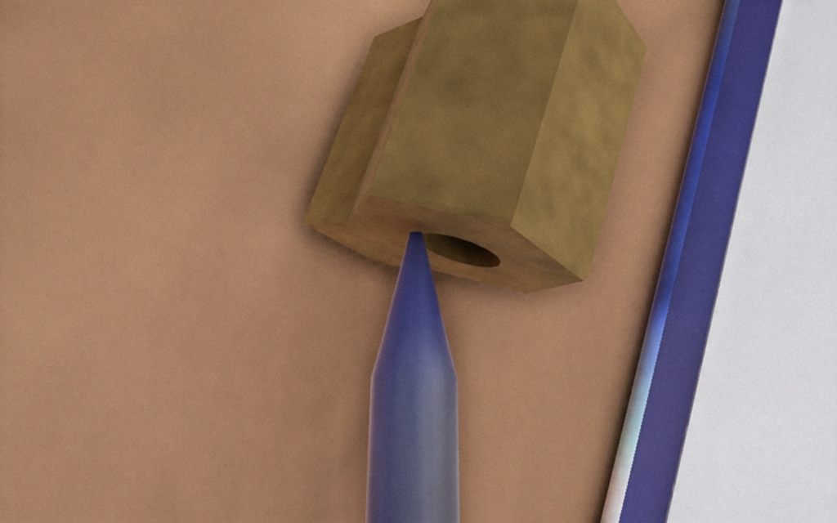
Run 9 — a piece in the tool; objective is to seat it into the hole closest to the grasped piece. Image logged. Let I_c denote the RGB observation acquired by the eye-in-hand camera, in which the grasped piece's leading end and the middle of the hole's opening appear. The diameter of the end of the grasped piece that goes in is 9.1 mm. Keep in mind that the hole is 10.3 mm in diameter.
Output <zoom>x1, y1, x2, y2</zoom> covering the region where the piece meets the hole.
<zoom>180, 93, 610, 523</zoom>
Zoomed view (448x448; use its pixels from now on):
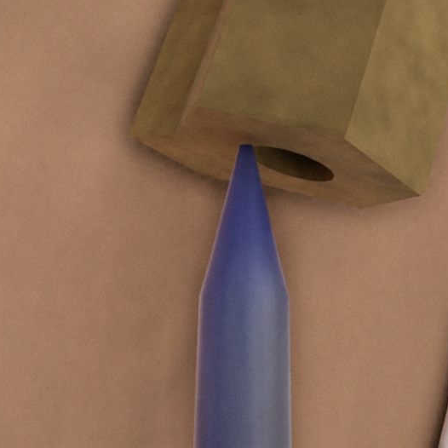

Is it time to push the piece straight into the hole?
No. Swing the piece's back end 17° left, pivoting on its leading end. Shift the piece 5.3 mm right and 5.0 mm away from the camera. Then guide it straight in.
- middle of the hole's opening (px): (290, 164)
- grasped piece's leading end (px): (246, 146)
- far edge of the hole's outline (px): (285, 174)
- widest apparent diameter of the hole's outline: 91 px
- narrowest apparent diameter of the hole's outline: 24 px
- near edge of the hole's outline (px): (296, 152)
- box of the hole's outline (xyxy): [247, 146, 334, 181]
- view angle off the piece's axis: 76°
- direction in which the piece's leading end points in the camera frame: [0.01, -0.98, 0.20]

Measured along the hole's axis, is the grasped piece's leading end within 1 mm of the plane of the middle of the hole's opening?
yes
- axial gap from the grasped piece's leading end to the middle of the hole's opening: 0.9 mm
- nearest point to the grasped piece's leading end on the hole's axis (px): (288, 171)
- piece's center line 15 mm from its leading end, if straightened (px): (200, 281)
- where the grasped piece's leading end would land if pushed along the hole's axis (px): (248, 138)
